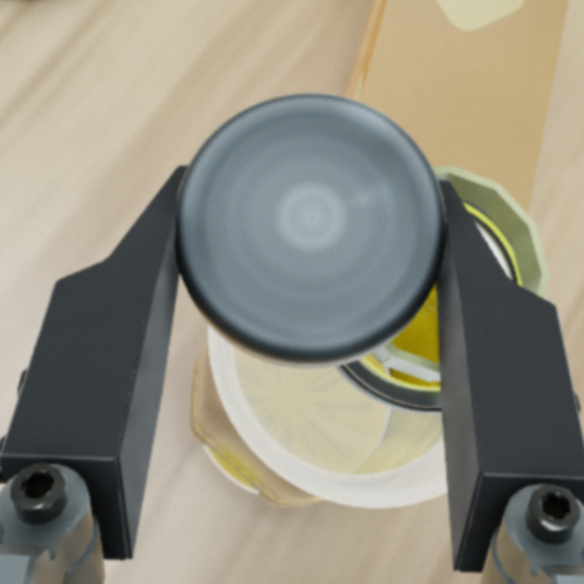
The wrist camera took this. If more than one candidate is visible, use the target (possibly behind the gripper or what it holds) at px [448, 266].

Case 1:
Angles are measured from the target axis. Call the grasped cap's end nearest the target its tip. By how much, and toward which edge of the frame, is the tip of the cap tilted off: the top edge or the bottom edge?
3° toward the top edge
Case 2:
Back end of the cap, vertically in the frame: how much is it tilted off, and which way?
3°, down
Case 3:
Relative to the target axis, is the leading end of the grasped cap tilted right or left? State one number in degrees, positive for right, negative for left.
+8
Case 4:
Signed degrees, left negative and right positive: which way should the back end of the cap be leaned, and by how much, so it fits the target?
+8°
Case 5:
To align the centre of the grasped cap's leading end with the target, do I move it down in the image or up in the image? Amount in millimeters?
2 mm down
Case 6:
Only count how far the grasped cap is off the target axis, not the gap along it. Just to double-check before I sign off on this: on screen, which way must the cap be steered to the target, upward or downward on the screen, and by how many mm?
Downward, 2 mm
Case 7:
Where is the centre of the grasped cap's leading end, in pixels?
(310,235)
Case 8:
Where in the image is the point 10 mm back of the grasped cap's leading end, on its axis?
(311,221)
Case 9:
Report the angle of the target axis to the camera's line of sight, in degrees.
21
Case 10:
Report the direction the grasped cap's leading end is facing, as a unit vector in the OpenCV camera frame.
[-0.06, 0.29, 0.96]
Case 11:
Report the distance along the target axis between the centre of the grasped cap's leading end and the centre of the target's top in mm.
6 mm
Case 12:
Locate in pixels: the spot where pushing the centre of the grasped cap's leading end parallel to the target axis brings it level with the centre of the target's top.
(304,244)
